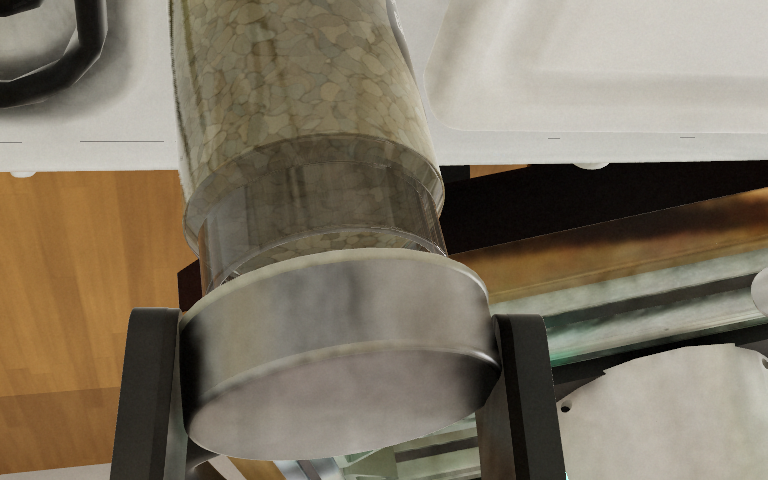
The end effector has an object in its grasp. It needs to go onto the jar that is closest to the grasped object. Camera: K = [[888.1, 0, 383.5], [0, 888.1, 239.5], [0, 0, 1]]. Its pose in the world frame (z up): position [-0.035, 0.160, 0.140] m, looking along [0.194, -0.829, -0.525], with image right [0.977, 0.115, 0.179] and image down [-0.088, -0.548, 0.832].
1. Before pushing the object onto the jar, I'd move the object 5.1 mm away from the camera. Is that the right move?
No. Tilt the object's tail end 3° towards the camera, pivoting on its leading end. Then make that move, and push it straight on.
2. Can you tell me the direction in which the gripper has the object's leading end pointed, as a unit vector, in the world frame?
[0.00, 0.06, -1.00]
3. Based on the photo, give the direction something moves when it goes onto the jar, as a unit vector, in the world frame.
[0.00, 0.00, -1.00]
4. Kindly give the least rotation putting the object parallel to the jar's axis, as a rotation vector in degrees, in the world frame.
[-4, 0, 0]
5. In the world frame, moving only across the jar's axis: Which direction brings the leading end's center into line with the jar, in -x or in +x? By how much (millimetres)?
+x, 0.8 mm
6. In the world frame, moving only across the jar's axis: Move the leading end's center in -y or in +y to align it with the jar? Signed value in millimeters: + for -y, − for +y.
+5.1
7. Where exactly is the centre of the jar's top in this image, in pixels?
[329, 296]
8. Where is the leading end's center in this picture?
[333, 322]
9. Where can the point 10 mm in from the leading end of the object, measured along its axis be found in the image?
[344, 387]
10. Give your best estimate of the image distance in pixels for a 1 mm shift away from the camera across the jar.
3.1
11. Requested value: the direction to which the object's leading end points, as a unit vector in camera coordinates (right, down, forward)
[-0.17, -0.86, 0.47]
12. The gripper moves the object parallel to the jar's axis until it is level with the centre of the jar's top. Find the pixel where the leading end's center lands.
[326, 279]
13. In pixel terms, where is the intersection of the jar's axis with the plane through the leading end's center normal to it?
[336, 337]
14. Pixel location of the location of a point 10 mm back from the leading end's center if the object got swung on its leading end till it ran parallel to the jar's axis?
[344, 385]
